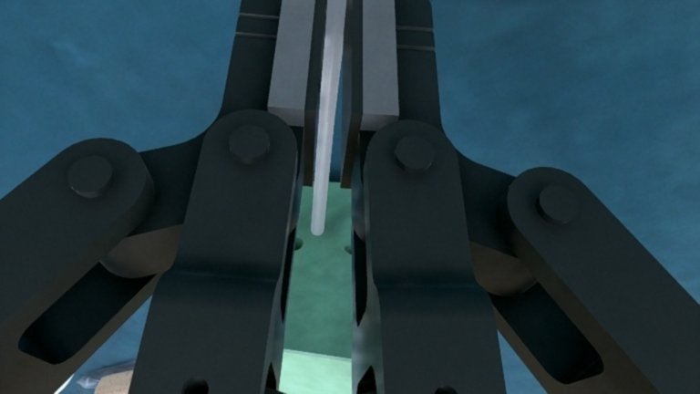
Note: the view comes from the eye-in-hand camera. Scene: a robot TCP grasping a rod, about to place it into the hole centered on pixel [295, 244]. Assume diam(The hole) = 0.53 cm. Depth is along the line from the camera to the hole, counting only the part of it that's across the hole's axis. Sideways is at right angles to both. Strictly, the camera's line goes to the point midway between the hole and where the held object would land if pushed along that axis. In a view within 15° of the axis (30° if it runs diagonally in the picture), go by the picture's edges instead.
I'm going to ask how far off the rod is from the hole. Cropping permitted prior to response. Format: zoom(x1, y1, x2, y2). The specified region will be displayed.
zoom(260, 170, 360, 270)
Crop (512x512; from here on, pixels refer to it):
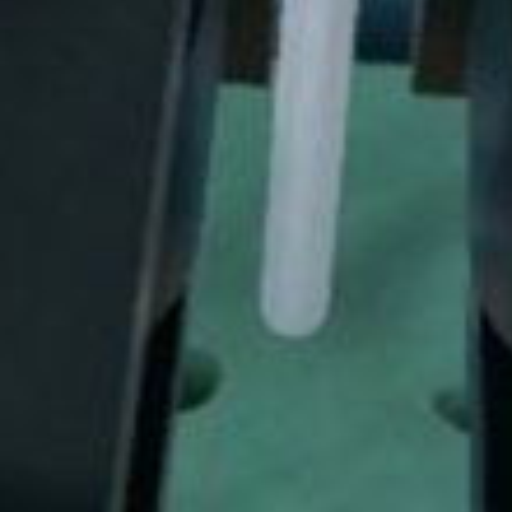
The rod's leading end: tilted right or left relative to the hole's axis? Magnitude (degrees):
left, 11°
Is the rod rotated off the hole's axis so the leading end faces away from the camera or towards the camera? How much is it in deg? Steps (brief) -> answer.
Leading end at (293, 311)
20 mm back along its center line: (307, 152)
If it were straight, that would be at (220, 118)
The difference has a component of 54.7 px towards the camera
At about 12.21 px/mm, that's 54.7 / 12.21 = 4.5 mm
Its back end leans asin(4.5 / 20) = 13° that way, so its leading end points away from the camera
Answer: away, 13°
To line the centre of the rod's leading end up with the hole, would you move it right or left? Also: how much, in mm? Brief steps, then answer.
Leading end at (293, 311), hole at (183, 379)
Gap along the axis ≈ 3.7 mm
Pushed straight in, it lands at (305, 343)
Its miss has a component of 127.0 px right
Scale that way ≈ 14.94 px/mm
Offset = 127.0 / 14.94 = 8.5 mm
Answer: left, 8.5 mm
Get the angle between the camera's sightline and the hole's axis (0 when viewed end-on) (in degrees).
38°
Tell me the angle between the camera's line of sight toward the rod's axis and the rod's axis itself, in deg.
28°
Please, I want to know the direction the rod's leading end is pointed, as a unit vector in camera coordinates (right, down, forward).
[-0.09, 0.53, 0.84]
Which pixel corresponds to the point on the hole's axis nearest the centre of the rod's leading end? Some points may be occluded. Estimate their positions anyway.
(169, 348)
